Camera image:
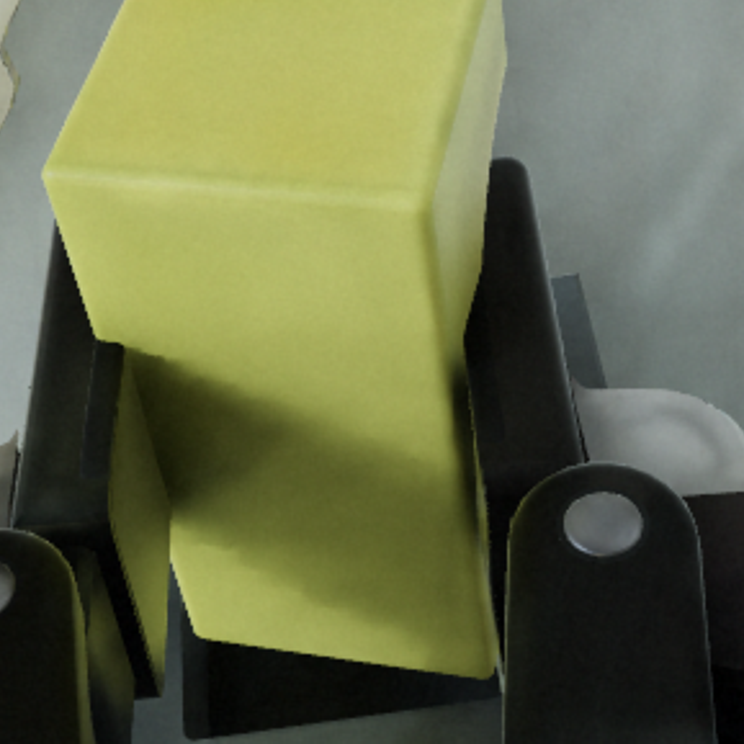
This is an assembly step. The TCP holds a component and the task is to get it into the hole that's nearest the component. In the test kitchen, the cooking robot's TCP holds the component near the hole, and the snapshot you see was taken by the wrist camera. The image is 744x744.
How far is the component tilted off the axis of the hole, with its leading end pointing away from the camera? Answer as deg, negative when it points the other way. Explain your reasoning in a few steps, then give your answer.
If it were straight, the component would be seen about 36° from end-on
It's seen about 35° from end-on
Its tail end leans 36 - 35 = 1° closer to the camera, so its leading end points farther from the camera
Final answer: 1
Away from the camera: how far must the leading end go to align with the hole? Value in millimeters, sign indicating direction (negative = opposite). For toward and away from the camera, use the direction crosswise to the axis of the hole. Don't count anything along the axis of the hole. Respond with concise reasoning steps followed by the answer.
Leading end at (373, 533), hole at (331, 581)
Gap along the axis ≈ 3.6 mm
Pushed straight in, it lands at (377, 555)
Its miss has a component of 16.2 px farther from the camera
Scale that way ≈ 8.79 px/mm
Offset = 16.2 / 8.79 = 1.8 mm
Final answer: -1.8
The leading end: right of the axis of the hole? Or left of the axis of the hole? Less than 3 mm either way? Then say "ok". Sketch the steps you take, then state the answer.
Leading end at (373, 533), hole at (331, 581)
Gap along the axis ≈ 3.6 mm
Pushed straight in, it lands at (377, 555)
Its miss has a component of 50.8 px right
Scale that way ≈ 10.47 px/mm
Offset = 50.8 / 10.47 = 4.9 mm
Final answer: right
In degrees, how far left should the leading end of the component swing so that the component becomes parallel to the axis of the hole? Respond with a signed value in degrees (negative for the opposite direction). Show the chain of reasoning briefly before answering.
Leading end at (373, 533)
50 mm back along its center line: (297, 154)
If it were straight, that would be at (300, 146)
The difference has a component of 4.4 px left
At about 13.07 px/mm, that's 4.4 / 13.07 = 0.3 mm
Its tail end leans asin(0.3 / 50) = 0° that way
Final answer: 0
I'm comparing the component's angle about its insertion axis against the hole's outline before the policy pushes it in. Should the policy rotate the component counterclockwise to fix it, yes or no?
Yes.
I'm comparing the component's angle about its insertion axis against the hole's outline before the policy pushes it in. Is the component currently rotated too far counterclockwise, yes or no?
No.
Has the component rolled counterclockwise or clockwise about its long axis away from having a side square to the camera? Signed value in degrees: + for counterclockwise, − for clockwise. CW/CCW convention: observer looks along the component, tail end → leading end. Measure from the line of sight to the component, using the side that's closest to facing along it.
-22
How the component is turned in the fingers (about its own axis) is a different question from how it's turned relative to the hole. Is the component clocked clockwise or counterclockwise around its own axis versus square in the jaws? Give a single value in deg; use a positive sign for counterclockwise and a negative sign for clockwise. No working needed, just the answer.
-16
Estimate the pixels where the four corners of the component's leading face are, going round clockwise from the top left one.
(270, 402), (542, 431), (493, 685), (193, 641)
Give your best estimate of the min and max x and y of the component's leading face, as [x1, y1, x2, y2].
[193, 402, 542, 685]
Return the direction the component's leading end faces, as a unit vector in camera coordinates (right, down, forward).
[0.13, 0.73, 0.67]
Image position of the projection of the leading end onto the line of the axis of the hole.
(326, 559)
